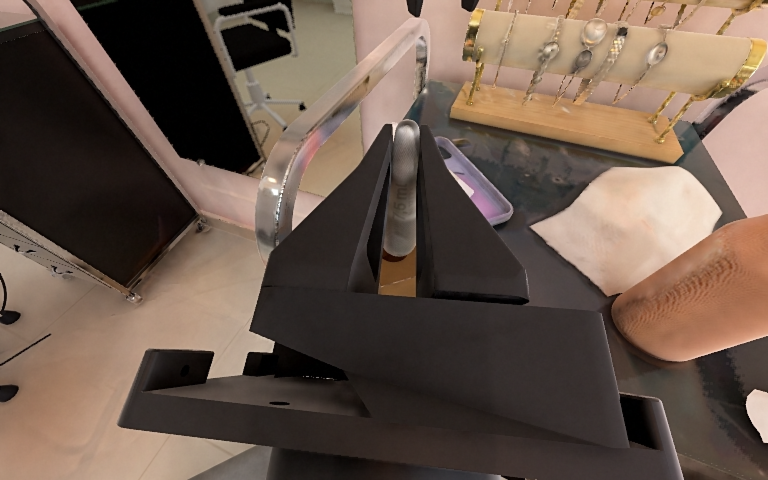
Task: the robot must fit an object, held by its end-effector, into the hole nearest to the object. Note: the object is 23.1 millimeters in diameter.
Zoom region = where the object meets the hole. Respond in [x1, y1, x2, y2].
[260, 80, 520, 340]
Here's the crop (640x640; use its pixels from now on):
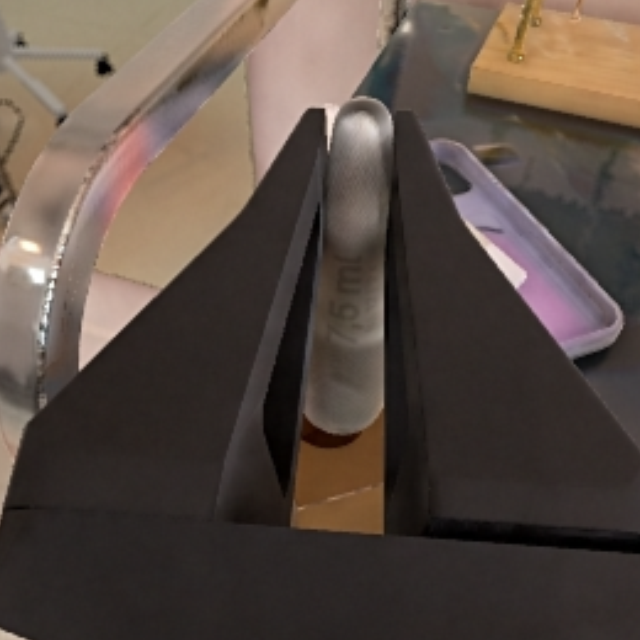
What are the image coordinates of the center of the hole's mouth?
[328, 415]
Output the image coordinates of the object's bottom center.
[341, 401]
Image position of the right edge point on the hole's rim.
[367, 417]
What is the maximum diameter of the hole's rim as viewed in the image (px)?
78
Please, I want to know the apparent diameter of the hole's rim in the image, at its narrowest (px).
63
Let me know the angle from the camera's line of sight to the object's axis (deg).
30
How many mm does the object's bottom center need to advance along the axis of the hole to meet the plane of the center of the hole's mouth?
28 mm
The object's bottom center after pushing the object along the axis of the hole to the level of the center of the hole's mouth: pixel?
[337, 458]
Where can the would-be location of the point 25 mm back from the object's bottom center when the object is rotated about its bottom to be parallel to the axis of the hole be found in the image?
[345, 336]
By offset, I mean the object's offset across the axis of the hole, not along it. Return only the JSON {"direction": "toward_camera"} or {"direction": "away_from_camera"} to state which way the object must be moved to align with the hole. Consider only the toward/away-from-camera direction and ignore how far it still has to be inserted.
{"direction": "away_from_camera"}
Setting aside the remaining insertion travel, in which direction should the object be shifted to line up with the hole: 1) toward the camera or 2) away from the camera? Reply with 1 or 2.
2
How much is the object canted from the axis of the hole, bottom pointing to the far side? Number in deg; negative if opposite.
7
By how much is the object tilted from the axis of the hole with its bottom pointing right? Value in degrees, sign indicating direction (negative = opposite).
0
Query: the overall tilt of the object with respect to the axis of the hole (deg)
7
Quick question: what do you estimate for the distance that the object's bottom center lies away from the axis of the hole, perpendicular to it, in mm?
16
